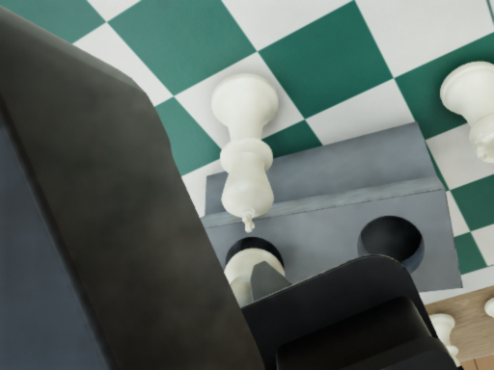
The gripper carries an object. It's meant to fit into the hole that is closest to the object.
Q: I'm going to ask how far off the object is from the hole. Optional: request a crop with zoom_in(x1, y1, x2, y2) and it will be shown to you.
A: zoom_in(180, 220, 310, 350)
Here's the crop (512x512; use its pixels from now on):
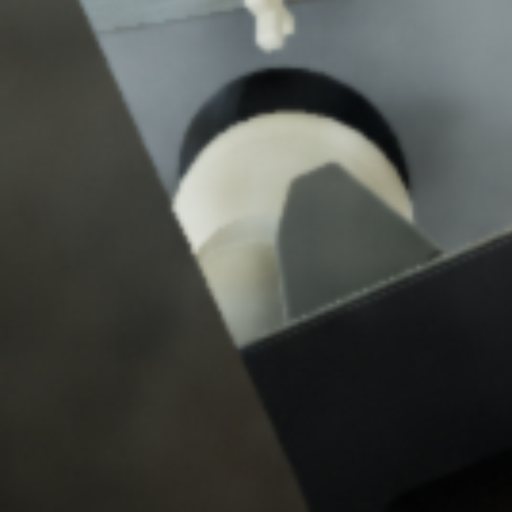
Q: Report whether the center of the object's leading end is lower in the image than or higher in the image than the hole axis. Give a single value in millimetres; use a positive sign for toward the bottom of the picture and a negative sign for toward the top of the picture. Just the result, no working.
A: +1.5
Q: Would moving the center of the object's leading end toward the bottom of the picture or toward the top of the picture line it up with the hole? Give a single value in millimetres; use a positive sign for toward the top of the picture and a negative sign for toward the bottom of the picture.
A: +1.5
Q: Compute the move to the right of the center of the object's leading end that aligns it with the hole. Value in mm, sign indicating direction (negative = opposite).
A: -2.2
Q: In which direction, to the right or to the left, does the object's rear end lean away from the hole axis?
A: right
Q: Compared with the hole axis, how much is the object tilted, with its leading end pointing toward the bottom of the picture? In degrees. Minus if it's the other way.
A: +3
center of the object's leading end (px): (294, 227)
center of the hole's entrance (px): (292, 184)
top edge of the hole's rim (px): (292, 67)
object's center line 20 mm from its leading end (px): (265, 295)
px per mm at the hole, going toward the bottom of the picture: 10.8
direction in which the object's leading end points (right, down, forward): [0.12, -0.09, 0.99]
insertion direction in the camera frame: [0.26, -0.13, 0.95]
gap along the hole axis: 7.6 mm
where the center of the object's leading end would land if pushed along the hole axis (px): (316, 201)
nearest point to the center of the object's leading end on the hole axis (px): (269, 208)
